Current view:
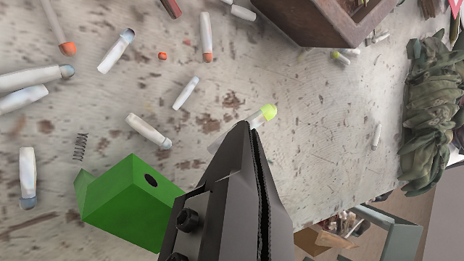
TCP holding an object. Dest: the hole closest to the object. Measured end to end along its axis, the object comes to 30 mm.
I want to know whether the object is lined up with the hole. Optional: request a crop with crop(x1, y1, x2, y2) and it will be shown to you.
crop(90, 40, 270, 220)
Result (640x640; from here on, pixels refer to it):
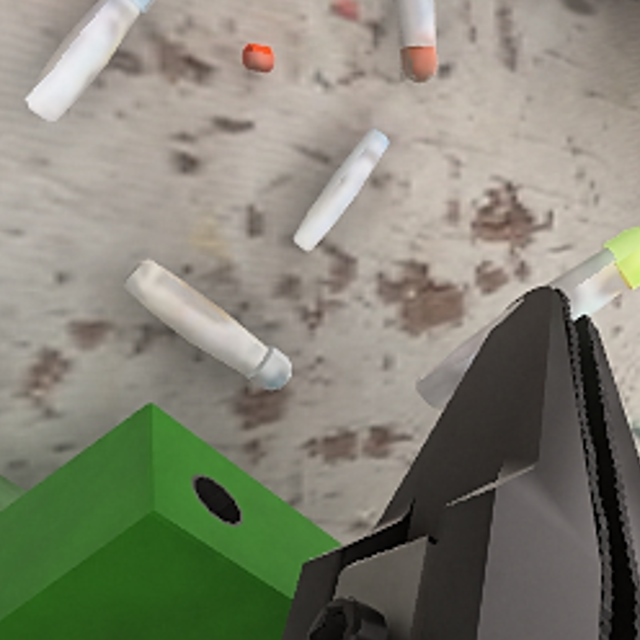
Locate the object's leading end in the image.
(425, 398)
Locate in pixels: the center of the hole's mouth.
(217, 500)
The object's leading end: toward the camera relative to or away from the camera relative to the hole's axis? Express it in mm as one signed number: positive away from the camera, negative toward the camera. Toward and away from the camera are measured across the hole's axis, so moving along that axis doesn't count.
-2.8
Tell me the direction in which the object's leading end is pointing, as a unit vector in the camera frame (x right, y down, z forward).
[-0.82, 0.57, 0.10]
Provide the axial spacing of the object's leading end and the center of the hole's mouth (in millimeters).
26.6 mm
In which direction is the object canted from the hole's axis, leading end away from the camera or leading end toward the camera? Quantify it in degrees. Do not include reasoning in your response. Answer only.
away, 1 deg
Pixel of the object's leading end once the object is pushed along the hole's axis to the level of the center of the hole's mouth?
(230, 538)
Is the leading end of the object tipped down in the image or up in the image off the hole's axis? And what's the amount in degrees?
up, 1 deg
